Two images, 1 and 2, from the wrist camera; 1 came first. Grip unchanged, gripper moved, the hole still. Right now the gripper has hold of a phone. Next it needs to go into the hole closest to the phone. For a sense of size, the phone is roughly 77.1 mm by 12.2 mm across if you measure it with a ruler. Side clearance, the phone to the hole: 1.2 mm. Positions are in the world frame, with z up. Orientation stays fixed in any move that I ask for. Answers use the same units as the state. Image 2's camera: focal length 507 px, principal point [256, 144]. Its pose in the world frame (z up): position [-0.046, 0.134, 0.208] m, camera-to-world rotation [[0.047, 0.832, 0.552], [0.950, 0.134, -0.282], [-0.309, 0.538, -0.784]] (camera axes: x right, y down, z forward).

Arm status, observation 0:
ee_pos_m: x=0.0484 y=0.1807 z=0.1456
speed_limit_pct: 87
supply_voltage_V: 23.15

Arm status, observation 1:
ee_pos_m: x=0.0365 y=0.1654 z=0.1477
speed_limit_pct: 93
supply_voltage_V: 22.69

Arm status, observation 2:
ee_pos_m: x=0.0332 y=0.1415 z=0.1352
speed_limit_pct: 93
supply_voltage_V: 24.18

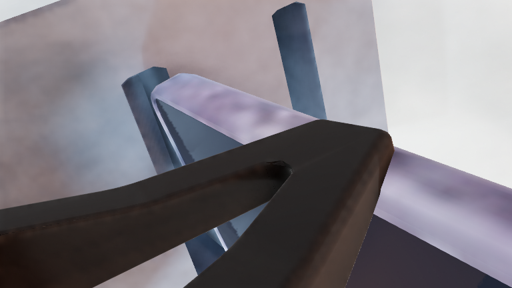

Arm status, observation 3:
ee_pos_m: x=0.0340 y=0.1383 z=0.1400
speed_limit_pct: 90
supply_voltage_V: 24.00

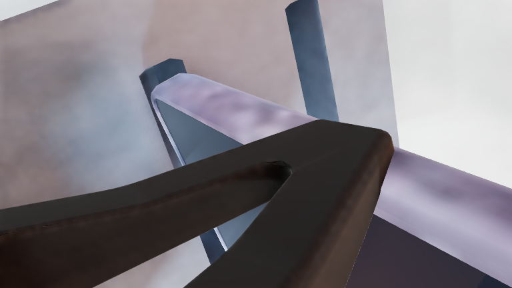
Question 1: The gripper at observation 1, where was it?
x=0.0365 y=0.1654 z=0.1477
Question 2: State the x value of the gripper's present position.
0.0340
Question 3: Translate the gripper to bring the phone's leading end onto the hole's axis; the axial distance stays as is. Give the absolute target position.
x=0.0357 y=0.1397 z=0.1386
